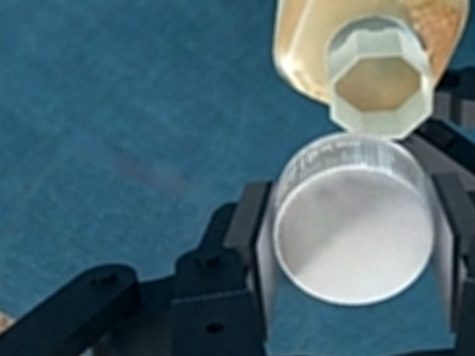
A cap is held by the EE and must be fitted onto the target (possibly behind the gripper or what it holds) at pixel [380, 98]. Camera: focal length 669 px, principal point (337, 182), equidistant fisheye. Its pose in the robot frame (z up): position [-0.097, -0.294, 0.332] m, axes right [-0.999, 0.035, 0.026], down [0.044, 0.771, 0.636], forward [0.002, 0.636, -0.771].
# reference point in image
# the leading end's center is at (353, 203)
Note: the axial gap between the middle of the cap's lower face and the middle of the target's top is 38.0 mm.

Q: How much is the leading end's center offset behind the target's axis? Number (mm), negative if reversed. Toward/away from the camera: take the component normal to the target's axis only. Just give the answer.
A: +4.4
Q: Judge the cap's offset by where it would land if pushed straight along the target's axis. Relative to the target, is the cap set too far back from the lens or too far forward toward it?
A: Too far back from the lens, 4.4 mm.
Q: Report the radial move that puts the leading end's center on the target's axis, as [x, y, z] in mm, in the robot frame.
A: [-9.6, -5.1, 0.0]
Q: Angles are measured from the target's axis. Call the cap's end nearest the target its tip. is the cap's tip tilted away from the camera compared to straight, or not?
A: yes
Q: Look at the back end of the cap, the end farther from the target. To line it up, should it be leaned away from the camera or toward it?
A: Away
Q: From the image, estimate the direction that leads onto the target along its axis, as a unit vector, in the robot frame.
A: [0.00, 0.00, -1.00]
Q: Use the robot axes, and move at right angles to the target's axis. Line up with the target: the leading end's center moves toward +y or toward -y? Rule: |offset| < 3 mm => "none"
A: -y
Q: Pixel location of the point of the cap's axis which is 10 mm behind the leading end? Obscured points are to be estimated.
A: (353, 223)
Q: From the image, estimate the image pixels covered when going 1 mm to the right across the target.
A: 3.6
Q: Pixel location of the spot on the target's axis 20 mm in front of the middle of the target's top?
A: (386, 140)
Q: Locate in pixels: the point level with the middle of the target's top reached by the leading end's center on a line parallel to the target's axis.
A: (347, 114)
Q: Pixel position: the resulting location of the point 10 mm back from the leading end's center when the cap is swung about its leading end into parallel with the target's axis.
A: (354, 231)
